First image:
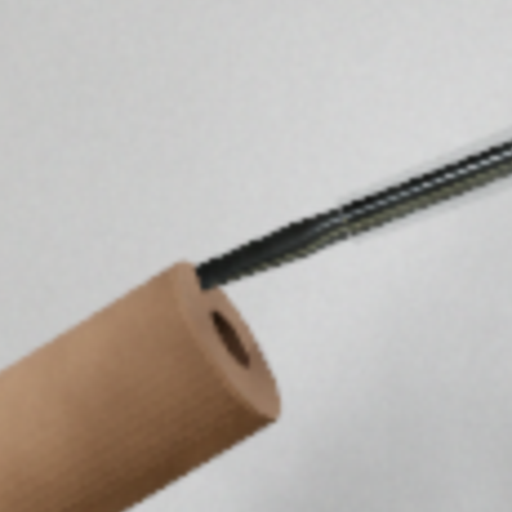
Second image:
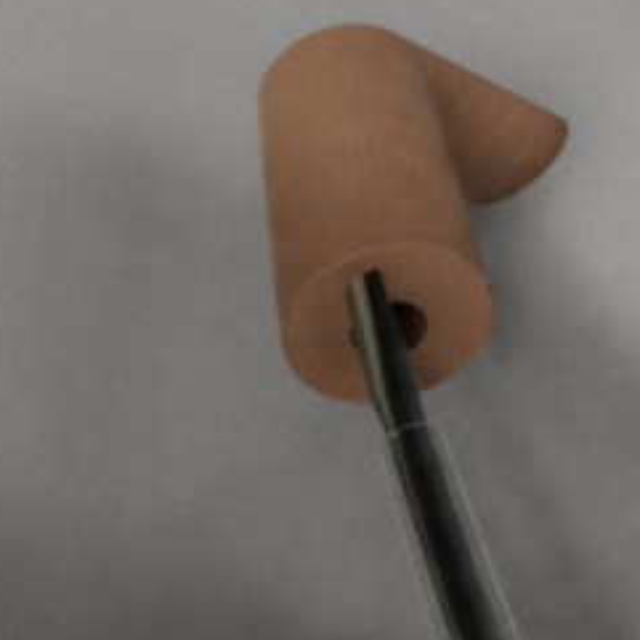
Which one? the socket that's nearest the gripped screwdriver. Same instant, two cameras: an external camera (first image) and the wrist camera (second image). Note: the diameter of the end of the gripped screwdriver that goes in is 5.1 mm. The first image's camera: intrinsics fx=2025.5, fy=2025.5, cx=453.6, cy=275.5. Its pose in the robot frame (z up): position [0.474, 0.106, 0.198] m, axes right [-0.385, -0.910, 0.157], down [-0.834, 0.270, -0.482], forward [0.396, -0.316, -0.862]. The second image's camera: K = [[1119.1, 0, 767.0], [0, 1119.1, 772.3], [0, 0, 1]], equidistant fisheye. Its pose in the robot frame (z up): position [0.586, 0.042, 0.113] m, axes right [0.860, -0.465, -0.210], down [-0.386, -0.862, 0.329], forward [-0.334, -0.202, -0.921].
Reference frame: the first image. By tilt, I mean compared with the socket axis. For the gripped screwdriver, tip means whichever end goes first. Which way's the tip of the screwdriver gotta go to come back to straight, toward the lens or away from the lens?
Away
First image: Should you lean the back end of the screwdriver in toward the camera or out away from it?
toward
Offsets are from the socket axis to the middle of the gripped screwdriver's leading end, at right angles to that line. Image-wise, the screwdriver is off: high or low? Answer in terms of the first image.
High
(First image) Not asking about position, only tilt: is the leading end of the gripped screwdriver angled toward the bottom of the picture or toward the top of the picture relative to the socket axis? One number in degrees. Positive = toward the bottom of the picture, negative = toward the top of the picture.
-10
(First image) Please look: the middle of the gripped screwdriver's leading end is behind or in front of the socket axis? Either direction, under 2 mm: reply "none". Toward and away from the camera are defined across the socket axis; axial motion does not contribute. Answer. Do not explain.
in front
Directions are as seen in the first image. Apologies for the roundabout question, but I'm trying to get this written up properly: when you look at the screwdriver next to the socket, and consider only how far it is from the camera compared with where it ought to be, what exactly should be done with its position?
Move it farther from the camera
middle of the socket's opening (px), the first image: (230, 339)
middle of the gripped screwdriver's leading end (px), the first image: (198, 279)
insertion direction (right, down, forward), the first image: [-0.85, 0.51, 0.14]
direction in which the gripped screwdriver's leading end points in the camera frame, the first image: [-0.93, 0.37, -0.06]
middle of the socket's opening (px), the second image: (389, 330)
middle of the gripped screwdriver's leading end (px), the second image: (360, 278)
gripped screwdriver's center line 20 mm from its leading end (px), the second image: (437, 523)
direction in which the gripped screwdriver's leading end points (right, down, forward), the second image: [-0.36, -0.93, 0.05]
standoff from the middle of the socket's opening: 1.5 mm
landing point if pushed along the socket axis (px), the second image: (358, 264)
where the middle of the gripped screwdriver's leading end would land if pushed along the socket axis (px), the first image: (183, 288)
